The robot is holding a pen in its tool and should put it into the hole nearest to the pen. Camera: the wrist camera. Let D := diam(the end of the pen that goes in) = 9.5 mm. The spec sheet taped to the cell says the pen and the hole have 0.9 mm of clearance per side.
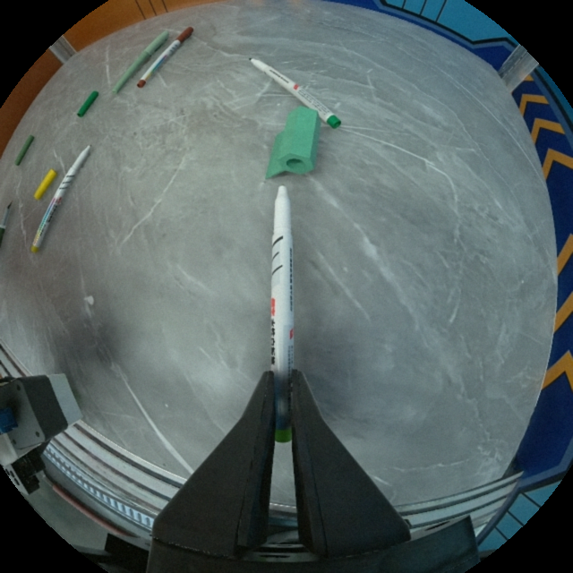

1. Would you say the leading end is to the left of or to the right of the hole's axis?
Left
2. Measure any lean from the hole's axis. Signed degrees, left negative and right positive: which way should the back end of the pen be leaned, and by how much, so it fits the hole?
-9°
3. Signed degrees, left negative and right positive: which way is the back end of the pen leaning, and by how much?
+9°
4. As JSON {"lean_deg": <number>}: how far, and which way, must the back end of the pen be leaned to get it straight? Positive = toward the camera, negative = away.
{"lean_deg": -8}
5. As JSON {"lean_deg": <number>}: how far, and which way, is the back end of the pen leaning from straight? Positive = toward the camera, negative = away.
{"lean_deg": 8}
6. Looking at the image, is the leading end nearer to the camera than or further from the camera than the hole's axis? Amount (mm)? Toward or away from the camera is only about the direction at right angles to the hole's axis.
0 mm
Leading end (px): (282,184)
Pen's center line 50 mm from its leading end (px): (282,270)
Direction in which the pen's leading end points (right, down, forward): [0.00, -0.98, 0.20]
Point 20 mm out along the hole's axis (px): (290,193)
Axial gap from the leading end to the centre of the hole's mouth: 16 mm
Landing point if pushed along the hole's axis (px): (287,162)
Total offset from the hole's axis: 5 mm
